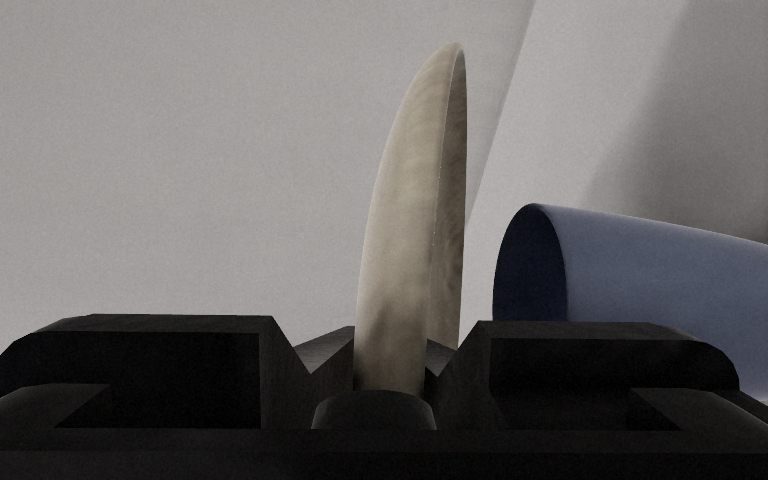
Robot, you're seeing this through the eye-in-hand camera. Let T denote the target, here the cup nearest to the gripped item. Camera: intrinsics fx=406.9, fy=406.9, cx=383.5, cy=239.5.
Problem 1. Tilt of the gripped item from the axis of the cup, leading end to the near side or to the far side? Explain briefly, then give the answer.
If it were straight, the gripped item would be seen about 79° from end-on
It's seen about 93° from end-on
Its tail end leans 93 - 79 = 14° to the far side, so its leading end points to the near side
Answer: Near side
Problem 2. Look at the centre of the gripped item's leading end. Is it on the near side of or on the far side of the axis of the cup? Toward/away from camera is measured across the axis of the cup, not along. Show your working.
Leading end at (453, 304), cup at (521, 301)
Gap along the axis ≈ 24.8 mm
Pushed straight on, it lands at (513, 309)
Its miss has a component of 7.8 px to the far side
Scale that way ≈ 0.89 px/mm
Offset = 7.8 / 0.89 = 8.8 mm
Answer: Far side
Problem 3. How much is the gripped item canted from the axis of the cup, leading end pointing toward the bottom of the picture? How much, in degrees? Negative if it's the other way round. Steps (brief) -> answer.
Leading end at (453, 304)
20 mm back along its center line: (405, 300)
If it were straight, that would be at (405, 301)
The difference has a component of 0.5 px toward the top of the picture
At about 2.43 px/mm, that's 0.5 / 2.43 = 0.2 mm
Its tail end leans asin(0.2 / 20) = 1° that way, so its leading end points toward the bottom of the picture
Answer: 1
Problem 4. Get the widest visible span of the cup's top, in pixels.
207 px
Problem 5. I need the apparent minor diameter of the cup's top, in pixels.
77 px
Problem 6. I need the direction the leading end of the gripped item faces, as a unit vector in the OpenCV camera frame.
[0.97, 0.05, -0.22]
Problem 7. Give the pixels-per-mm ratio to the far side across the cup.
0.9
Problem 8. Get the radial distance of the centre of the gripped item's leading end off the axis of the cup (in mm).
9.3 mm
